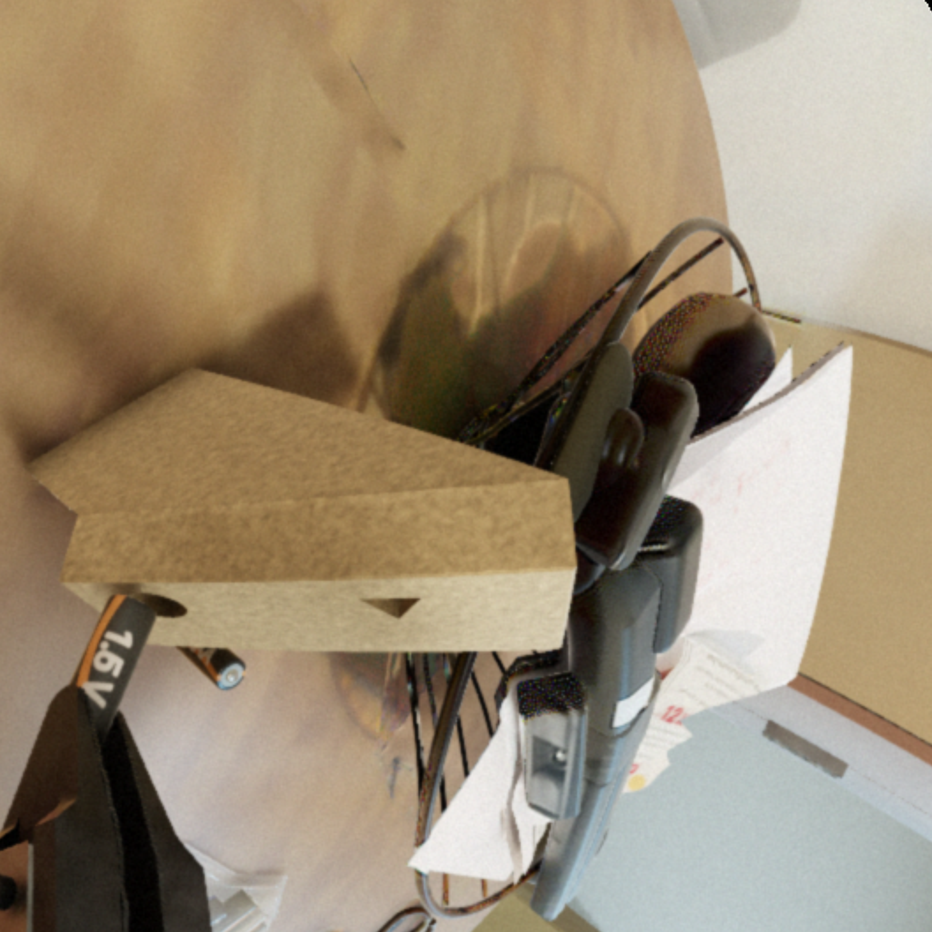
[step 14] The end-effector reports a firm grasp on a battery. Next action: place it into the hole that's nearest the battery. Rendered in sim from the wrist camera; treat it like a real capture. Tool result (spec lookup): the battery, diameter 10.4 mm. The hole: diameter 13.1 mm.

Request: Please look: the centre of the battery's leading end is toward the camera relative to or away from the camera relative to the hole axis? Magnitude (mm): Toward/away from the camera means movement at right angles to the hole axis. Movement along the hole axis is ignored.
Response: Toward, 6.0 mm
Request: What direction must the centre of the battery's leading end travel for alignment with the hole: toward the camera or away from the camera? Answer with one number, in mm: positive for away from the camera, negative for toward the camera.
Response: 6.0
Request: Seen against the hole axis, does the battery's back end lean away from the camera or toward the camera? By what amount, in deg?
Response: Away, 0.4 deg
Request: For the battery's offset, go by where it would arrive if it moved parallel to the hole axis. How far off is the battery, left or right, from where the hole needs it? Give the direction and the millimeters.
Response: 4.5 mm left
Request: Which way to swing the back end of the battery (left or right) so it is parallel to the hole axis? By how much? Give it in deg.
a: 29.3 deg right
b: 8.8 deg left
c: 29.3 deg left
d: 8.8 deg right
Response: d
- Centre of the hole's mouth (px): (156, 605)
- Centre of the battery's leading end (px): (133, 604)
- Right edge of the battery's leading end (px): (158, 614)
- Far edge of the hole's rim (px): (153, 615)
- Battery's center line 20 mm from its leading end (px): (93, 696)
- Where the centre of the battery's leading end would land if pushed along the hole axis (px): (137, 591)
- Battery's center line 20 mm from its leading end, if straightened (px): (109, 701)
